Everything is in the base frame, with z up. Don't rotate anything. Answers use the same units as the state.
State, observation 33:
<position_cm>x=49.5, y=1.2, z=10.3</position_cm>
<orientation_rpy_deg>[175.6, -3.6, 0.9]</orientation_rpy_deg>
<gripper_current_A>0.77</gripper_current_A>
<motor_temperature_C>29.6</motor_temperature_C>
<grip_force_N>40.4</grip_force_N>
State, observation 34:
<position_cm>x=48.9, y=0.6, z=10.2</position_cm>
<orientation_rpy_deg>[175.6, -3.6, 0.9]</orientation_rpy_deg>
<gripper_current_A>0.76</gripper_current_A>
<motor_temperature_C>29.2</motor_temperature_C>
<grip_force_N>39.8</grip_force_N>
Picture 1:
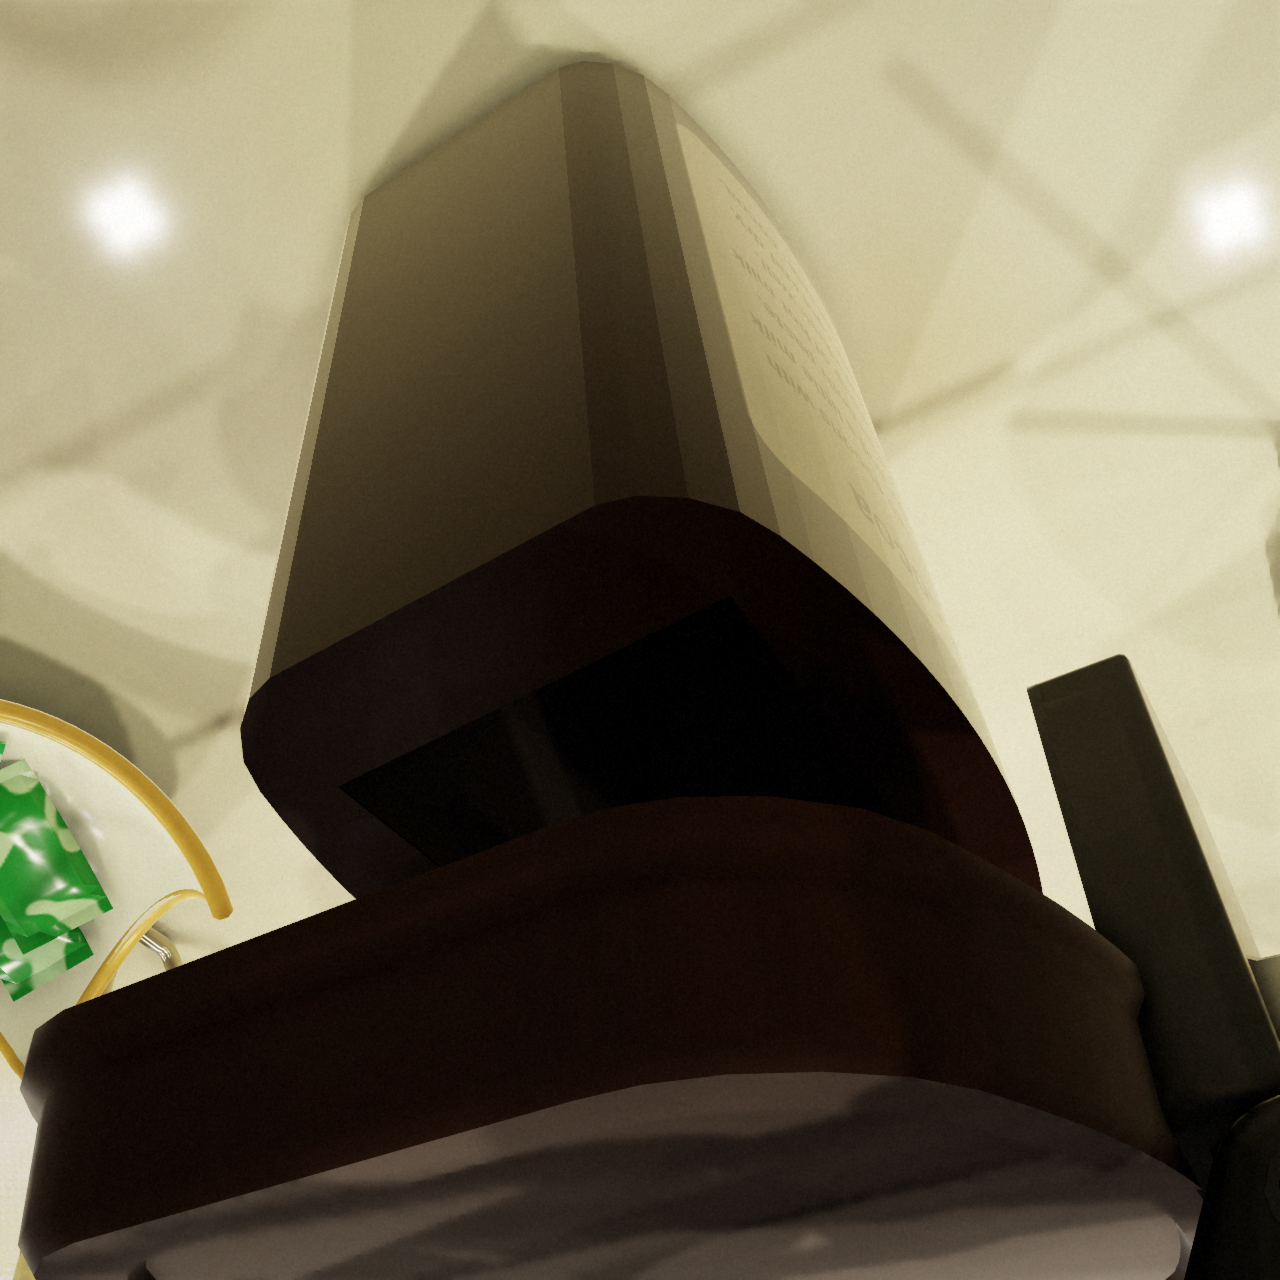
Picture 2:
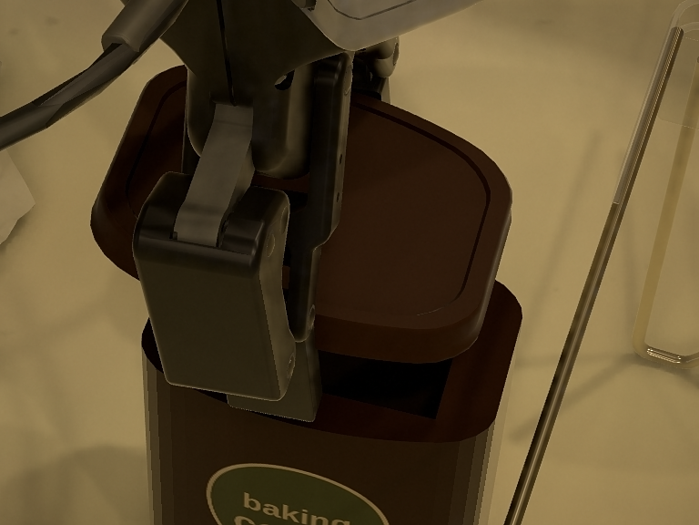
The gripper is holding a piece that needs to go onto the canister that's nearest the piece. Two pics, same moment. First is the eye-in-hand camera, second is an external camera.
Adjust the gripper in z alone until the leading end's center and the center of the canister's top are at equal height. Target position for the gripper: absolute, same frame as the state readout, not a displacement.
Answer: x=48.9, y=0.6, z=6.9
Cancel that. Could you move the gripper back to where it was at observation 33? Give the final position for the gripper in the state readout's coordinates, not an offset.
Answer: x=49.5, y=1.2, z=10.3
